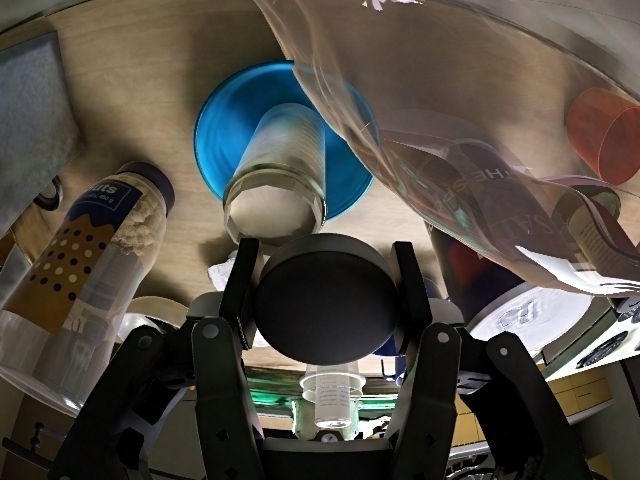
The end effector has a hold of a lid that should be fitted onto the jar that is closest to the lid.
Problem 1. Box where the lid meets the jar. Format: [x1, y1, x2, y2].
[90, 60, 480, 450]
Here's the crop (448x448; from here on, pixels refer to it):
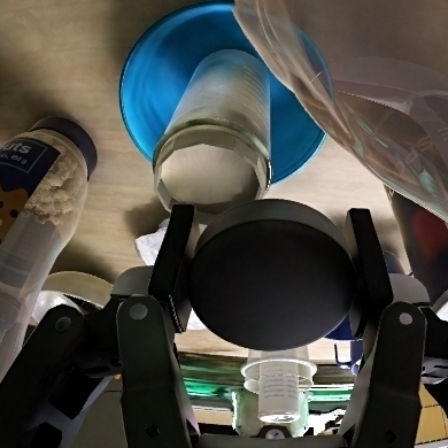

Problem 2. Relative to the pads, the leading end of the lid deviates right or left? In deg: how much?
right, 1°

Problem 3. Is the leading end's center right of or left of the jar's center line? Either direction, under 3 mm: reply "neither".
right

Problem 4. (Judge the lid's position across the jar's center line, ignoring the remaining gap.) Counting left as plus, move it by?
24.6 mm

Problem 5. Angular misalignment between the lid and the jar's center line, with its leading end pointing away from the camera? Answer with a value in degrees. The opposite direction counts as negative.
18

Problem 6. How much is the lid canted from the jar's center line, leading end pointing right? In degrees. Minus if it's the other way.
2

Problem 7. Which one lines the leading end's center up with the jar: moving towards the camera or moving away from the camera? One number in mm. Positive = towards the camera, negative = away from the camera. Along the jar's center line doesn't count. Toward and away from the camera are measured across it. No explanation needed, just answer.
0.6

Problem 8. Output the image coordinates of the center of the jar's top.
(207,189)

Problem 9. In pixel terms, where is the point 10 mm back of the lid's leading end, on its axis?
(271,290)

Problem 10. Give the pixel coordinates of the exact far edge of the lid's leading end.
(261,326)

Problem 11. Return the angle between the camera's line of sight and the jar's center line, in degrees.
41°

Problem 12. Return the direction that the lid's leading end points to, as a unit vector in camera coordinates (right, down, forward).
[0.01, -0.43, 0.91]

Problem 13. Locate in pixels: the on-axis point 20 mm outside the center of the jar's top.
(200,226)

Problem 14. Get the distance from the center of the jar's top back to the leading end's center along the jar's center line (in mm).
35.5 mm

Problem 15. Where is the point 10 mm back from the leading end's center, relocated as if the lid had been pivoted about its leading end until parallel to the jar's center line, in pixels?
(271,297)

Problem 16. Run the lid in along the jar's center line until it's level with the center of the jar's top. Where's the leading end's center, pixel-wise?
(271,196)

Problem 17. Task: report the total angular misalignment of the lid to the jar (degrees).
18°
